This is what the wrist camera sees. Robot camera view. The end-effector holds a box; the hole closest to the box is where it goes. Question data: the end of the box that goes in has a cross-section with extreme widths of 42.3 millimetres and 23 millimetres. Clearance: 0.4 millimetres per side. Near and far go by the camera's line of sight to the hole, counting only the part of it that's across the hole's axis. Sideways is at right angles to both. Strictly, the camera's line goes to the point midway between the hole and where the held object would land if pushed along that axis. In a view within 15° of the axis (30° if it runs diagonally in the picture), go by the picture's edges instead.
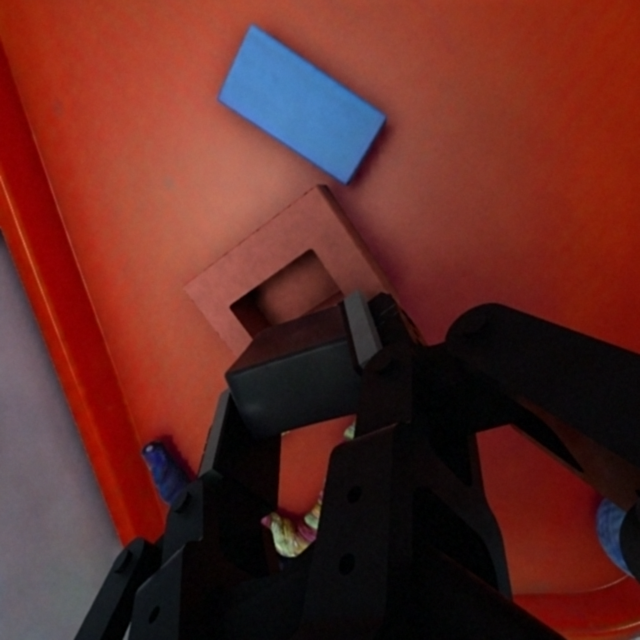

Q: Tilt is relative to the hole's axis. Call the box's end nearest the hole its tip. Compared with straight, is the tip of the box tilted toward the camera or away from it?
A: The tip is tilted 1.7° away from the camera.
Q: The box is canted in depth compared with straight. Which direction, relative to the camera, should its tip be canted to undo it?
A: Toward the camera
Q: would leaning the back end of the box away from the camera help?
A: yes
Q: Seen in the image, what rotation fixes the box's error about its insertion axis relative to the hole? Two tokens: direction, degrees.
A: anticlockwise 15.0
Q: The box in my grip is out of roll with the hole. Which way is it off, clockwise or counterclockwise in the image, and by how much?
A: Clockwise, by 15.0°.
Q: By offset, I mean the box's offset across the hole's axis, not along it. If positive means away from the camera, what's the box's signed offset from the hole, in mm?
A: +0.9 mm
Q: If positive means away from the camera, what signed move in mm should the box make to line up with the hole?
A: -0.9 mm
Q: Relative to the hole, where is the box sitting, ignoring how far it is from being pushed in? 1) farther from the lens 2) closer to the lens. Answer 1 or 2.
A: 1
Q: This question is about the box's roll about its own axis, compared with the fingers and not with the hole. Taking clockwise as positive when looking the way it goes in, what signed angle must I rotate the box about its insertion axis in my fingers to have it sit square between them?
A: -19.2°
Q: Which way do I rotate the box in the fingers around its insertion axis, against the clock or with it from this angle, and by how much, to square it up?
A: Against the clock, 19.2°
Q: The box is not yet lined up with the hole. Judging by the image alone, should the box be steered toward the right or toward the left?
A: Toward the left
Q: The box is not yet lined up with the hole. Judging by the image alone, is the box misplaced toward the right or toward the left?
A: Toward the right
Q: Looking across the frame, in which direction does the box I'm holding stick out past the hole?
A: To the right.
